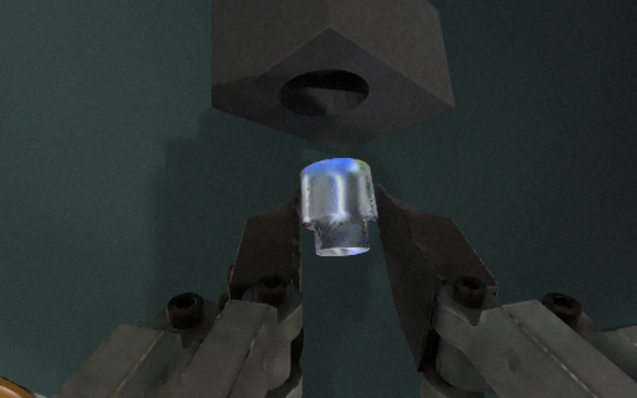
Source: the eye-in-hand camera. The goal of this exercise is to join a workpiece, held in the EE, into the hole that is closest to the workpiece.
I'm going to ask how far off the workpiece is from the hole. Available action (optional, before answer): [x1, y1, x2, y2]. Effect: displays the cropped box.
[140, 60, 390, 310]
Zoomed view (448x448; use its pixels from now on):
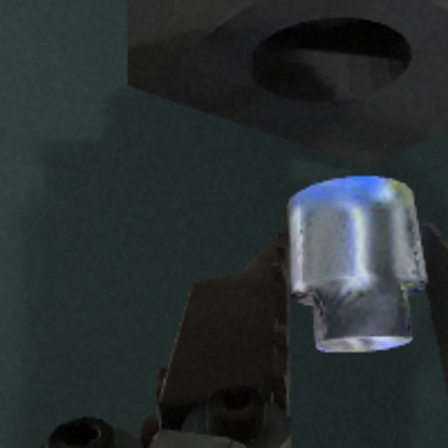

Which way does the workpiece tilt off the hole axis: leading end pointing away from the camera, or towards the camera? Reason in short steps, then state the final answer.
Leading end at [349, 197]
20 mm back along its center line: [360, 307]
If it were straight, that would be at [359, 308]
The difference has a component of 1.1 px towards the camera
At about 1.07 px/mm, that's 1.1 / 1.07 = 1.0 mm
Its tail end leans asin(1.0 / 20) = 3° that way, so its leading end points away from the camera
Answer: away

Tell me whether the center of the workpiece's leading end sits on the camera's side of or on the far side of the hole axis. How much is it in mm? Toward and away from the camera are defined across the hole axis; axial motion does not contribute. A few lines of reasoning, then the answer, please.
Leading end at [349, 197], hole at [330, 64]
Gap along the axis ≈ 21.0 mm
Pushed straight in, it lands at [340, 89]
Its miss has a component of 26.1 px away from the camera
Scale that way ≈ 2.76 px/mm
Offset = 26.1 / 2.76 = 9.5 mm
Answer: far side, 9.5 mm

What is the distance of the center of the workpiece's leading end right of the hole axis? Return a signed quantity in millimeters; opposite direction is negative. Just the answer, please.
1.4

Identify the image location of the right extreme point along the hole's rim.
[412, 56]

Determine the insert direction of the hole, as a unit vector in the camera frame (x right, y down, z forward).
[-0.07, -0.96, 0.26]

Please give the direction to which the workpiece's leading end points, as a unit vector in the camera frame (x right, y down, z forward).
[-0.08, -0.95, 0.31]
